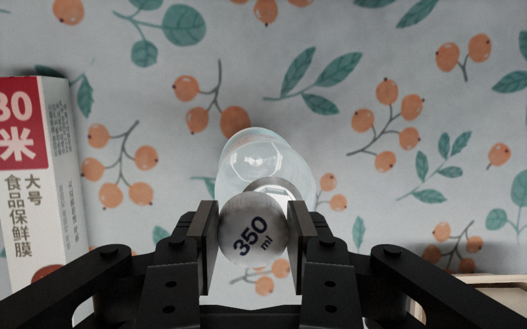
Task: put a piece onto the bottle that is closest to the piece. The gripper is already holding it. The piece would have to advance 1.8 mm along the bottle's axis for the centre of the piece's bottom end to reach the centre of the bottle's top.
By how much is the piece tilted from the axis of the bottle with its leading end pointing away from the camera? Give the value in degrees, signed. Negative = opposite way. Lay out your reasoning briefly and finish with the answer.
Leading end at x=251, y=222
10 mm back along its center line: x=253, y=232
If it were straight, that would be at x=252, y=230
The difference has a component of 1.8 px further from the camera
At about 2.29 px/mm, that's 1.8 / 2.29 = 0.8 mm
Its back end leans asin(0.8 / 10) = 5° that way, so its leading end points nearer to the camera
Final answer: -5
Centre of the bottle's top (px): x=273, y=218
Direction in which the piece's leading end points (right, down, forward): [-0.09, -0.25, 0.96]
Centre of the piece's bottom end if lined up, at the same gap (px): x=274, y=220
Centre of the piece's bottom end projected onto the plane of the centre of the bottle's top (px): x=251, y=221
